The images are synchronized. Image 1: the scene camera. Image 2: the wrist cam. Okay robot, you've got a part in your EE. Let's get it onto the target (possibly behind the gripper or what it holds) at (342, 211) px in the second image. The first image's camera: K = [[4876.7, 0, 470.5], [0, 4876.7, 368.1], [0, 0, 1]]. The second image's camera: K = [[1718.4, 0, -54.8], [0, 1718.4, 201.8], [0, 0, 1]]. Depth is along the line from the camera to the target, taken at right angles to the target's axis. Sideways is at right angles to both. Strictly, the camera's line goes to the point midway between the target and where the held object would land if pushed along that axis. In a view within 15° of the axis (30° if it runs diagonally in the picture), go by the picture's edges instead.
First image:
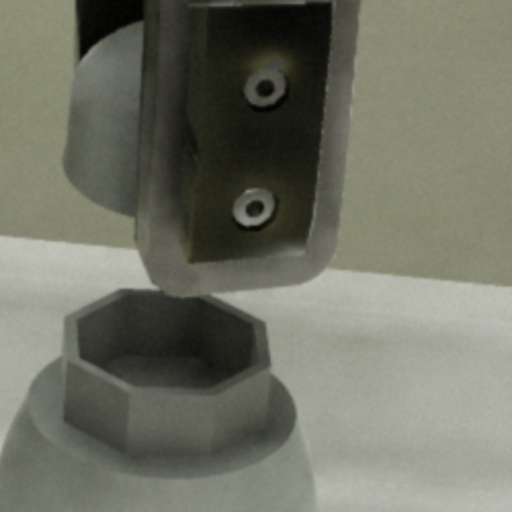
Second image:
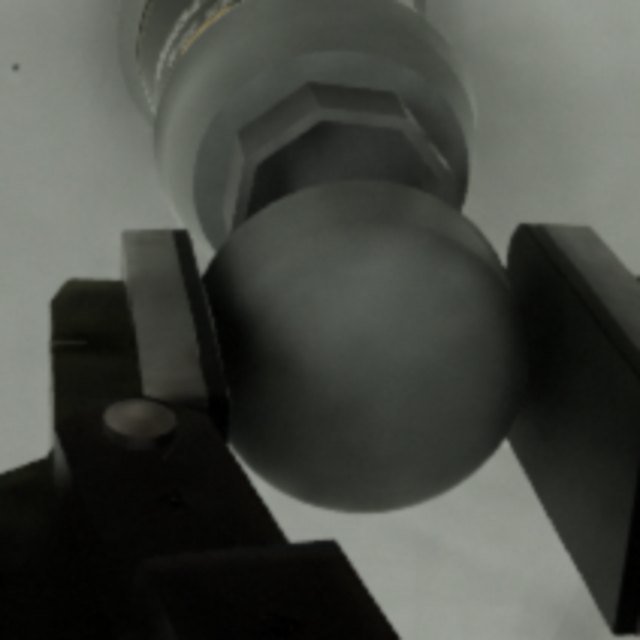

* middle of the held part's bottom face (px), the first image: [202, 157]
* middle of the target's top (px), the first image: [167, 341]
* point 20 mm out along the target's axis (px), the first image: [178, 189]
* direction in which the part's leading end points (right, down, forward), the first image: [-0.01, 0.86, 0.51]
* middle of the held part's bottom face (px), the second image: [350, 333]
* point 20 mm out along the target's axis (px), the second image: [374, 291]
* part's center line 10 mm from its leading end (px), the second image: [371, 376]
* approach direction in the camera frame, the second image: [0.05, -0.39, 0.92]
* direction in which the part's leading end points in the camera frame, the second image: [0.04, -0.32, 0.95]
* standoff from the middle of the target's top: 25.7 mm
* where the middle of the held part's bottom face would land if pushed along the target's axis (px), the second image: [312, 225]
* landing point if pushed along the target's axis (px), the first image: [187, 354]
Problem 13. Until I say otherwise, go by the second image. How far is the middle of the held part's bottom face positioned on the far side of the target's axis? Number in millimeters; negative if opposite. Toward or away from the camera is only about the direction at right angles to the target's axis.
0.4
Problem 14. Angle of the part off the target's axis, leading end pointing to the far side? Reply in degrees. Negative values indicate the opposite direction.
4
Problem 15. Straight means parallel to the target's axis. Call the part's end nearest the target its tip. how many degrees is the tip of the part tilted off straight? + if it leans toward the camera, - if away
-4°
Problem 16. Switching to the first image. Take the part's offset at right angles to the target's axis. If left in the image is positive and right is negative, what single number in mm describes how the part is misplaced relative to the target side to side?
-2.4 mm
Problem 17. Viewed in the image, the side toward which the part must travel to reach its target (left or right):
Left
